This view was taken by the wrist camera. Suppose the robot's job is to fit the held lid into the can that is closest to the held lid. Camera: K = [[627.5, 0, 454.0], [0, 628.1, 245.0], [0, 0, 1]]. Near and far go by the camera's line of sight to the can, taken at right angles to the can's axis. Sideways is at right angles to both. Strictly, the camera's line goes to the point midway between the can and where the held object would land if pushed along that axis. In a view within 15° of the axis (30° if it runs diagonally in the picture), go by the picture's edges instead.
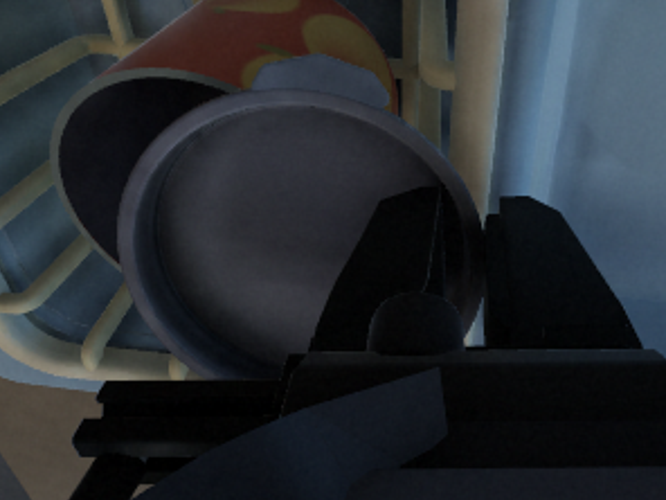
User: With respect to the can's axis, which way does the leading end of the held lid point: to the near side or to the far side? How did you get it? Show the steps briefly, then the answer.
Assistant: Leading end at (313,248)
10 mm back along its center line: (304,273)
If it were straight, that would be at (297,284)
The difference has a component of 10.5 px to the near side
At about 3.94 px/mm, that's 10.5 / 3.94 = 2.7 mm
Its back end leans asin(2.7 / 10) = 16° that way, so its leading end points to the far side
So: Far side
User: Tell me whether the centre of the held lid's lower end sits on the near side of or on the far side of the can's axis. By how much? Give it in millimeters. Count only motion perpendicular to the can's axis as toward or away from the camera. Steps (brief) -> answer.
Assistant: Leading end at (313,248), can at (206,212)
Gap along the axis ≈ 9.8 mm
Pushed straight in, it lands at (327,218)
Its miss has a component of 52.6 px to the near side
Scale that way ≈ 3.58 px/mm
Offset = 52.6 / 3.58 = 14.7 mm
So: Near side, 14.7 mm
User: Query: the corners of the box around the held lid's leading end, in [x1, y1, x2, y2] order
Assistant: [155, 96, 465, 372]
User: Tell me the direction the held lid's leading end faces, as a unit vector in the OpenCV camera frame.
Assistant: [-0.03, -0.44, 0.90]
